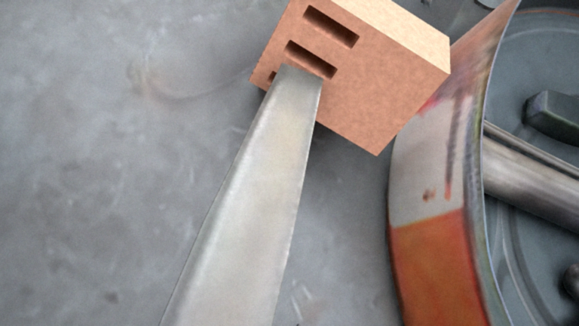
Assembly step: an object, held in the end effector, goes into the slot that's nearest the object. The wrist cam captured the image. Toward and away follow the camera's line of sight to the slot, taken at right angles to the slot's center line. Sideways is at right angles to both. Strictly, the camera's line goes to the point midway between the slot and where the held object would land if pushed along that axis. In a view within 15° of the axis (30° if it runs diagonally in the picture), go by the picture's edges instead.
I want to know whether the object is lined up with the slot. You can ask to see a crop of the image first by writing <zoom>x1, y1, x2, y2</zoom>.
<zoom>180, 10, 370, 200</zoom>
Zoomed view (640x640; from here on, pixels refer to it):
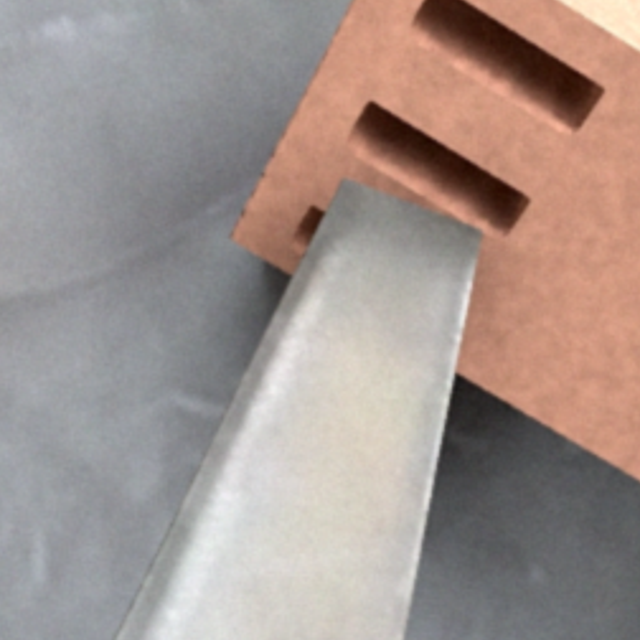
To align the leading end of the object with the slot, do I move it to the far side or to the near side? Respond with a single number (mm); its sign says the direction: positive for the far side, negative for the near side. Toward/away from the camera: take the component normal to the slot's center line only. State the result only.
-2.7
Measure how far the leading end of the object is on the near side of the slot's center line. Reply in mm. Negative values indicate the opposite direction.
-2.7
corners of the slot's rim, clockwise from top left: [368, 98], [532, 198], [501, 243], [341, 147]
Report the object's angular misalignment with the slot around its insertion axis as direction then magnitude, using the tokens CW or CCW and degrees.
CCW 9
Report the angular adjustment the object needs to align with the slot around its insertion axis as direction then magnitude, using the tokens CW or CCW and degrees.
CW 9
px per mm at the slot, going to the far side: 8.0
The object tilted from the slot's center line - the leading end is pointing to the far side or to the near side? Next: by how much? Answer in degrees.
near side, 1 degree
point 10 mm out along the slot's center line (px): [416, 214]
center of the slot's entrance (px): [436, 173]
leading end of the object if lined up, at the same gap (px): [423, 200]
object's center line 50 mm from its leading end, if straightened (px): [275, 486]
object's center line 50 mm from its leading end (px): [308, 512]
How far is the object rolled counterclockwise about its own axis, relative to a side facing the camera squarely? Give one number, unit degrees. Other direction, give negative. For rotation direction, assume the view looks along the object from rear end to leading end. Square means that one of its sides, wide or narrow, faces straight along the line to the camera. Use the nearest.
-2
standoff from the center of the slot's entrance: 6.8 mm
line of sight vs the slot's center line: 29 degrees
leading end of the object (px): [408, 217]
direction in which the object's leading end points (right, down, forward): [0.19, -0.66, 0.73]
